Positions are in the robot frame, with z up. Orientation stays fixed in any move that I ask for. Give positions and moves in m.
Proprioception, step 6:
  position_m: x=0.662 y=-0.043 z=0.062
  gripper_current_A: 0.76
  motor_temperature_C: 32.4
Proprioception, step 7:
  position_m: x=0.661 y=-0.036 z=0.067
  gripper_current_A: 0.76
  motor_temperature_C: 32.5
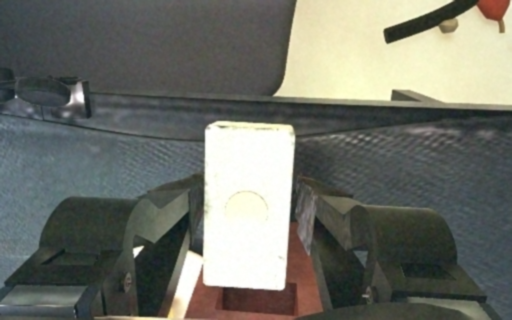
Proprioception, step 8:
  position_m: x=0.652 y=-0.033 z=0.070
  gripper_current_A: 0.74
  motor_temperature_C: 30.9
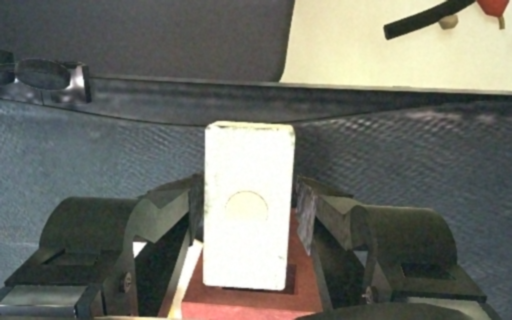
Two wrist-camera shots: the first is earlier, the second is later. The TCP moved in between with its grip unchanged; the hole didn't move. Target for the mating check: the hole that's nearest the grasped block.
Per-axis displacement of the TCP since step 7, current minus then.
x=-0.009 y=0.003 z=0.003
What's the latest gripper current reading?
0.74 A
